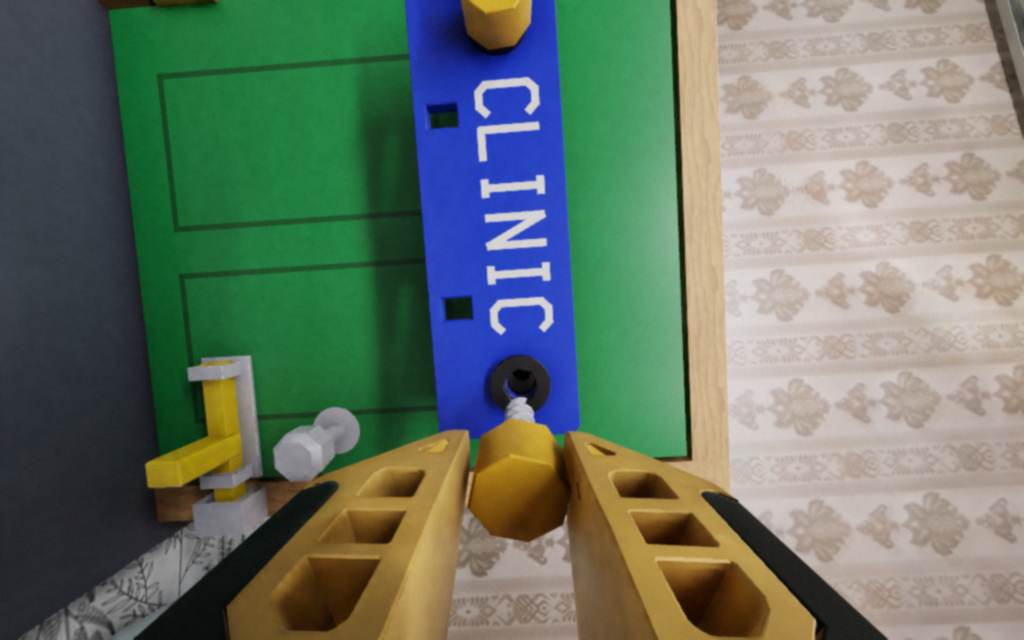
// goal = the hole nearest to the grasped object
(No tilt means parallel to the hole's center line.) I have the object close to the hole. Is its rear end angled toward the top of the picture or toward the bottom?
Bottom
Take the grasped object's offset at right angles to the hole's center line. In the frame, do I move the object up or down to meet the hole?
up
